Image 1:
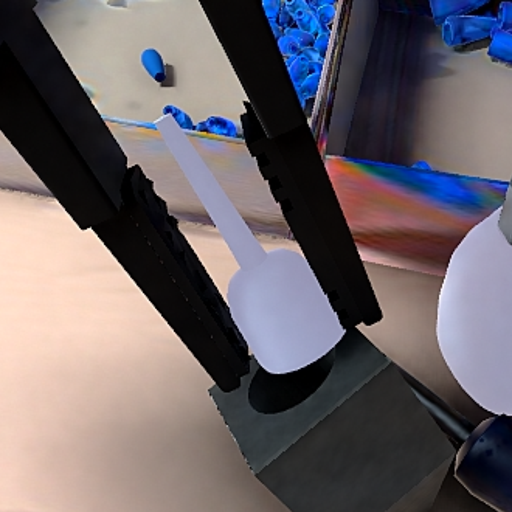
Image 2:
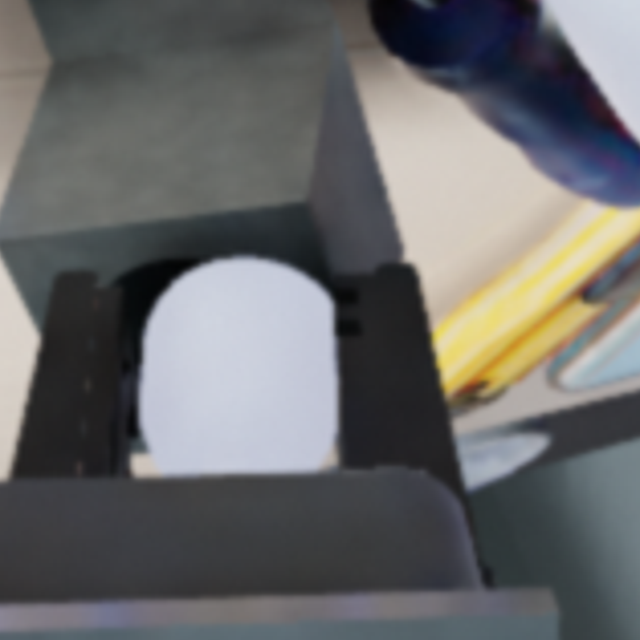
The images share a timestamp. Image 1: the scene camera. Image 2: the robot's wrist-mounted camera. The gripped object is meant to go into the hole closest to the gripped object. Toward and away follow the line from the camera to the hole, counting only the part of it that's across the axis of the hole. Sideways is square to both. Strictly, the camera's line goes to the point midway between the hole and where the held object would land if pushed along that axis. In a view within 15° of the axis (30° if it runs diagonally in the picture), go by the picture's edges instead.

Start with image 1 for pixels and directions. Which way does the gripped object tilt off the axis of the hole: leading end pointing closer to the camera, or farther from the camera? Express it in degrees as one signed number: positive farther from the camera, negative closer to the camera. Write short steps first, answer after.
If it were straight, the gripped object would be seen about 58° from end-on
It's seen about 65° from end-on
Its tail end leans 65 - 58 = 7° farther from the camera, so its leading end points closer to the camera
=> -7

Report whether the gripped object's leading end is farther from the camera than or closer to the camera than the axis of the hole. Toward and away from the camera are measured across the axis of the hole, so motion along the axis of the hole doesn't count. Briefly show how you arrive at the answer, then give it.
Image 1: leading end at (305, 341), hole at (291, 372)
Image 2: leading end at (247, 337), hole at (196, 333)
Let g be the gap along the axis, d the offset away from image 1's camera, and s the offset to the right in image 1
s ≈ 5.6 mm
In image 1 it looks 2.6 mm out along the axis: 0.84 g + 0.55 d - 0.01 s = 2.6
In image 2 it looks -0.5 mm out along the axis: 0.72 g - 0.62 d - 0.3 s = -0.5
Solving: g = 2.5 mm, d = 1.0 mm
=> farther

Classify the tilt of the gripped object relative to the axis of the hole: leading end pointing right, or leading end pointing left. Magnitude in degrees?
left, 6°

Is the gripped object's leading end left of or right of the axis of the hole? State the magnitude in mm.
right, 5.6 mm

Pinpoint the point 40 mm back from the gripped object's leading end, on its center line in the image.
(180, 146)

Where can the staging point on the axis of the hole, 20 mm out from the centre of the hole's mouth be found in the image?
(225, 297)

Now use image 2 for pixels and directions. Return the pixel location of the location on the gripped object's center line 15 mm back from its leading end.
(236, 445)

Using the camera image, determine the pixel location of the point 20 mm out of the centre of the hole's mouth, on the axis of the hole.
(160, 499)

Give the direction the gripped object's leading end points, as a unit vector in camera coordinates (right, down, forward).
[0.01, -0.55, 0.84]

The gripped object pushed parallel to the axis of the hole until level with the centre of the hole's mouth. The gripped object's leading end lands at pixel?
(250, 318)

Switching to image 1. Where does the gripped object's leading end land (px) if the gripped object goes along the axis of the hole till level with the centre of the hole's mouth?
(312, 350)
